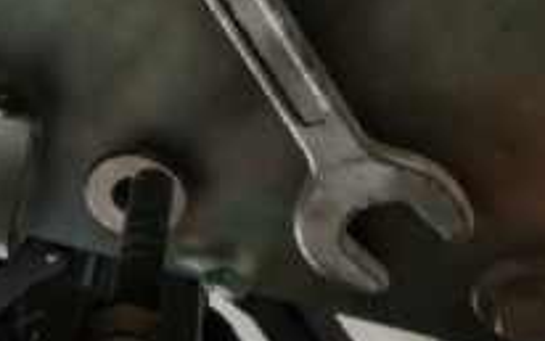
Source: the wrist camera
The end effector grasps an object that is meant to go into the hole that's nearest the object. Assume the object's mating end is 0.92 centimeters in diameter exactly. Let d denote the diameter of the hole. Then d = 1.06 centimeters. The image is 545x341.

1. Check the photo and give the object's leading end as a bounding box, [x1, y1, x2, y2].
[132, 165, 174, 198]

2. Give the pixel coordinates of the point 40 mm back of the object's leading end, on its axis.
(128,334)

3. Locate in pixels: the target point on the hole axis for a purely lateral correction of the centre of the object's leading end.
(133,205)

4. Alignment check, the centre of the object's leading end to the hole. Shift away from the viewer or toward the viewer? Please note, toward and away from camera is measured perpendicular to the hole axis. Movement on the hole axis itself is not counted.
away

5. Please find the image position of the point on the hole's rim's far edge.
(130,215)

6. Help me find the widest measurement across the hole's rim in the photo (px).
51 px

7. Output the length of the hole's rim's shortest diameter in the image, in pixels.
39 px

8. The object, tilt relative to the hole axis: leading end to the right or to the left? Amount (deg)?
left, 5°

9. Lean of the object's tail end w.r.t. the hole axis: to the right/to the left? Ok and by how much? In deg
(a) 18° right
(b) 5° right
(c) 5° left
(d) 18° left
b

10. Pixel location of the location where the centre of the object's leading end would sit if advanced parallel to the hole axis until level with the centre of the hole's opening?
(156,174)

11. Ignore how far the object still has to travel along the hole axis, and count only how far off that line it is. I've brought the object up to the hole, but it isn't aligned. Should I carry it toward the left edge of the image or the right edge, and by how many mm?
The left edge, 2.6 mm

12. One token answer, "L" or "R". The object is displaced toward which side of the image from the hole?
R

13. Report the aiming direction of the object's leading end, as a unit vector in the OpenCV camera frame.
[0.02, -0.46, 0.89]

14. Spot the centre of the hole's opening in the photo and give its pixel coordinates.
(136,196)

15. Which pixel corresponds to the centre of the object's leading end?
(153,182)

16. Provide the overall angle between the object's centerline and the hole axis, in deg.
5°

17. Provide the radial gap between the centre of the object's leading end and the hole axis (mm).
8.1 mm
